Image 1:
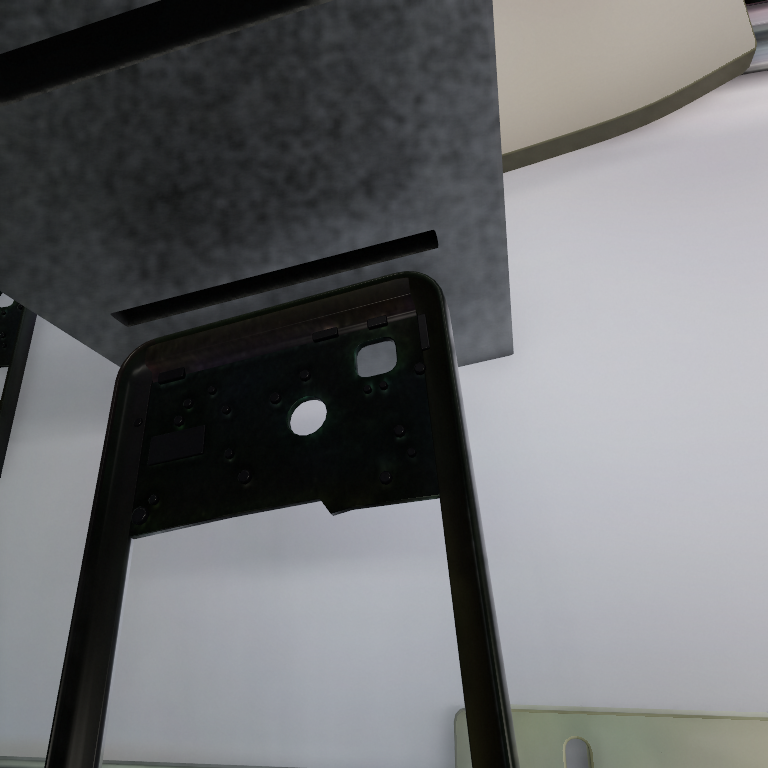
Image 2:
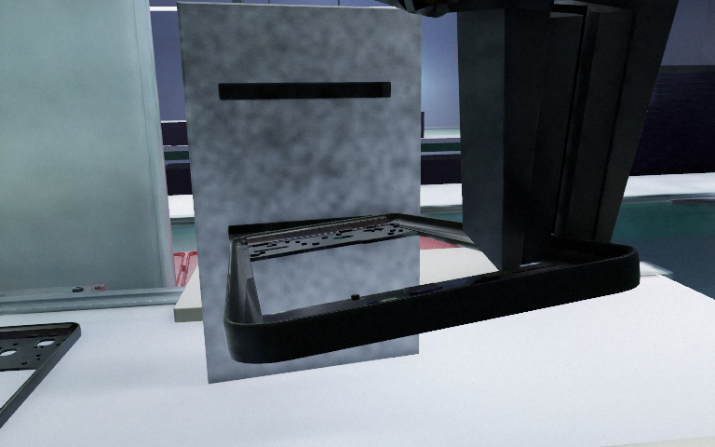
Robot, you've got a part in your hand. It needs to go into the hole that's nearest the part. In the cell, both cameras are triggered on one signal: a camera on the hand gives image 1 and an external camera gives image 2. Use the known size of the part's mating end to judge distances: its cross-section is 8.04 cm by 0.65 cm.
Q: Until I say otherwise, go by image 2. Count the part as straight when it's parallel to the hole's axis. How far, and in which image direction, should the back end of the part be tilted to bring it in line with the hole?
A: 3° to the right
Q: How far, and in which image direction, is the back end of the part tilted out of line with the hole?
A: 3° to the left
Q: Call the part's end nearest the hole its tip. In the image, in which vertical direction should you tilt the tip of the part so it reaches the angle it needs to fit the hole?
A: Up
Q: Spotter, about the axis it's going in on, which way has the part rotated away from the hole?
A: Counterclockwise
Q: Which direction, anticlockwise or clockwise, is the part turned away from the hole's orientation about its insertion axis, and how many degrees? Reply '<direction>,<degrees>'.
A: anticlockwise,5
